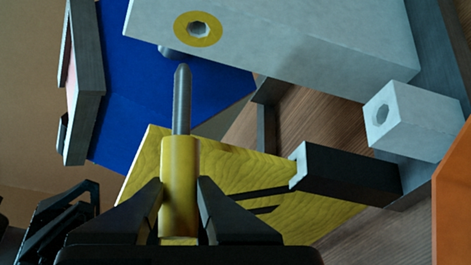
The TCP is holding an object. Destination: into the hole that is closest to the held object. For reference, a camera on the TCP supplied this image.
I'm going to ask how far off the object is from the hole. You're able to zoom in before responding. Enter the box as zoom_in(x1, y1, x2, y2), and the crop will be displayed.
zoom_in(90, 0, 270, 180)
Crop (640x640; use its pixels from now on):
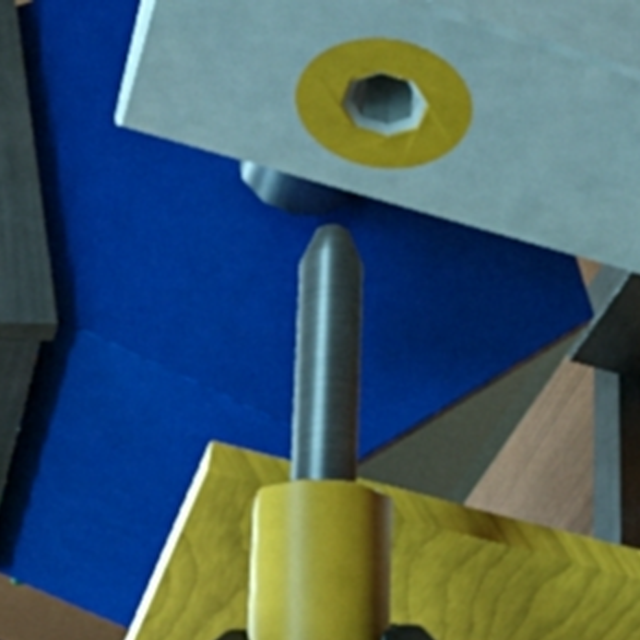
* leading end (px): (333, 230)
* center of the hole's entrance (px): (384, 106)
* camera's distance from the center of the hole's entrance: 25.0 cm
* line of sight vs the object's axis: 63.7 degrees
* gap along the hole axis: 35 mm
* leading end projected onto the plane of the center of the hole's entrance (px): (354, 44)
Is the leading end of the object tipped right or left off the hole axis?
left
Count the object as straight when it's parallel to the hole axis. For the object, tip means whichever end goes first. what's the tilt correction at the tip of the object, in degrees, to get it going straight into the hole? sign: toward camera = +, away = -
-15.5°
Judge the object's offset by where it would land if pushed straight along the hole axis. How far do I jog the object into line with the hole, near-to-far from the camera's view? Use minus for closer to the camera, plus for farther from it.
+11 mm
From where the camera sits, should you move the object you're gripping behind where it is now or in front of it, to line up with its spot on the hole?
Behind
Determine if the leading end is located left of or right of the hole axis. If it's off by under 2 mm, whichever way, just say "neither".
left
